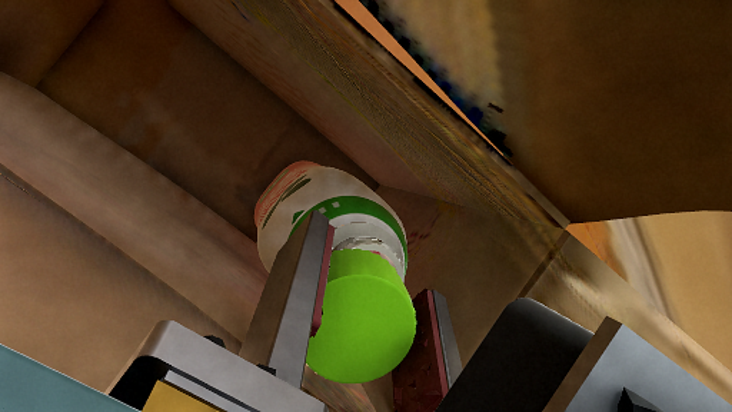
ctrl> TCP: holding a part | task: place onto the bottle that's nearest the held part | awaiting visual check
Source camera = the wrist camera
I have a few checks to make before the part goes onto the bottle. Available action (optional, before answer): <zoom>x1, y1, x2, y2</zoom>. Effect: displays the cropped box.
<zoom>180, 162, 430, 412</zoom>
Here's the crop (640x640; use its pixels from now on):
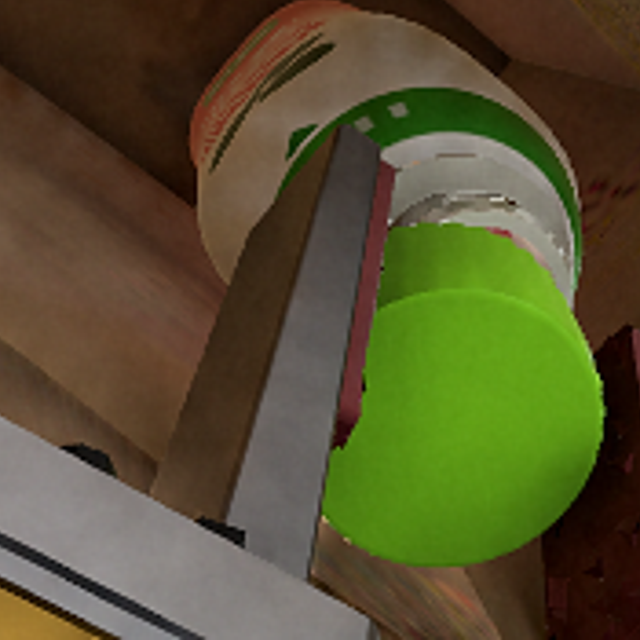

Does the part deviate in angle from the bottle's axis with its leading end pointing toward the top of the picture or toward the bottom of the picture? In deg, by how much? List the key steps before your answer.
Leading end at [432, 359]
10 mm back along its center line: [443, 402]
If it were straight, that would be at [452, 389]
The difference has a component of 13.0 px toward the bottom of the picture
At about 9.62 px/mm, that's 13.0 / 9.62 = 1.4 mm
Its rear end leans asin(1.4 / 10) = 8° that way, so its leading end points toward the top of the picture
=> 8° up

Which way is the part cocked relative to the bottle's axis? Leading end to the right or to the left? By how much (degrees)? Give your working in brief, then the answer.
Leading end at [432, 359]
10 mm back along its center line: [443, 402]
If it were straight, that would be at [452, 389]
The difference has a component of 8.0 px to the left
At about 9.78 px/mm, that's 8.0 / 9.78 = 0.8 mm
Its rear end leans asin(0.8 / 10) = 5° that way, so its leading end points to the right
=> 5° right

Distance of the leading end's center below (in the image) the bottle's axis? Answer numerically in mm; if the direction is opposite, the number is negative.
-1.2
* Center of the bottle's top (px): [480, 305]
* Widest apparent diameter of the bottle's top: 195 px
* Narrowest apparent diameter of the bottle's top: 180 px
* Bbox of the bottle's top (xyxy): [385, 210, 571, 399]
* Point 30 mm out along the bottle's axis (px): [547, 382]
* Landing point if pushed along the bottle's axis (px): [395, 302]
